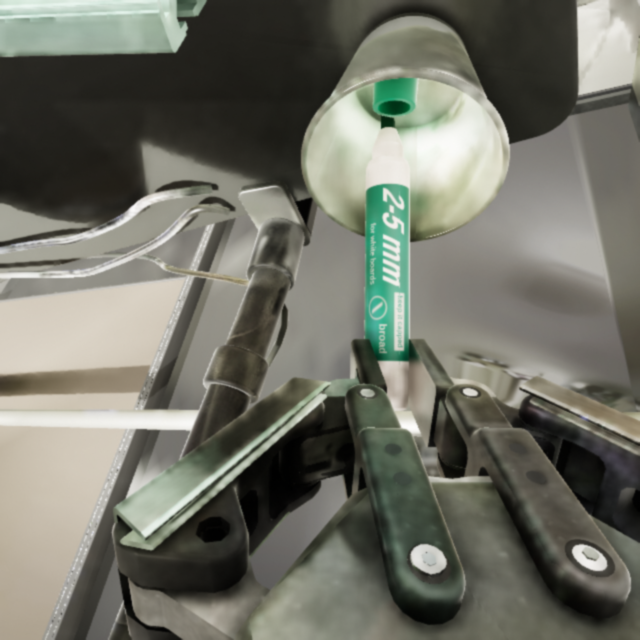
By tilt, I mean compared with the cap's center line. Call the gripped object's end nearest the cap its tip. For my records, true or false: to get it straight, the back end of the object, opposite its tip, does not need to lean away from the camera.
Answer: False

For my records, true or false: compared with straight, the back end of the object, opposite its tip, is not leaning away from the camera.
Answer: True

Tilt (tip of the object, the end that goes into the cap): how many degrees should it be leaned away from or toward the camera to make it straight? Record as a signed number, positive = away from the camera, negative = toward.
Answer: -6°

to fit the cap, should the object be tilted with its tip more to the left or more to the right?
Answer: right

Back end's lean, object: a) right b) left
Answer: a

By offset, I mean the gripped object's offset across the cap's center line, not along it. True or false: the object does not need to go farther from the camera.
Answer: True

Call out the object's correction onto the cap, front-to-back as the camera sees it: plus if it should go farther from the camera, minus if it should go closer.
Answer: -4 mm

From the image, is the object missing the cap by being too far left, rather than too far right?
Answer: Yes

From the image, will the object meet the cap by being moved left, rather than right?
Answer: No

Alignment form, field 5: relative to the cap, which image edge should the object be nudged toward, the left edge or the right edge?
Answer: Right edge
